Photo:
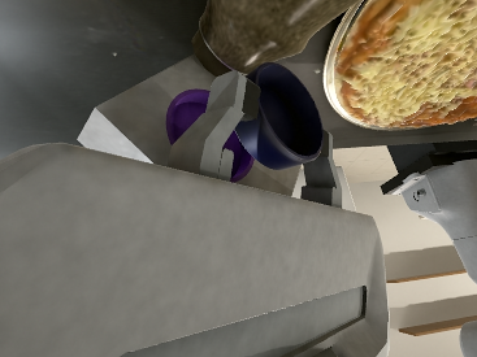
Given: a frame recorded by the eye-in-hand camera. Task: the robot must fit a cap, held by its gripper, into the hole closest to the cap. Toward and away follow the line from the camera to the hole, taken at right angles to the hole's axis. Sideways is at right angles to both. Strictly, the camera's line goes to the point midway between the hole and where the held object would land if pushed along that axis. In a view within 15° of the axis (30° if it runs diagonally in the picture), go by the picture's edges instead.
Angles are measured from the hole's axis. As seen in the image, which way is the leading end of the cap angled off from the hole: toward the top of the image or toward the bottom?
top
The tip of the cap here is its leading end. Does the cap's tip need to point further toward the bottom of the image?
Yes
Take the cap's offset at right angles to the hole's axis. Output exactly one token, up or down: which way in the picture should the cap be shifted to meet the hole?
up
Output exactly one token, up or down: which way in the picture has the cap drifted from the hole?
down
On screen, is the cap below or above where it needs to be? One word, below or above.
below
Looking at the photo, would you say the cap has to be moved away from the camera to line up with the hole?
No
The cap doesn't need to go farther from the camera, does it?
No, it doesn't.
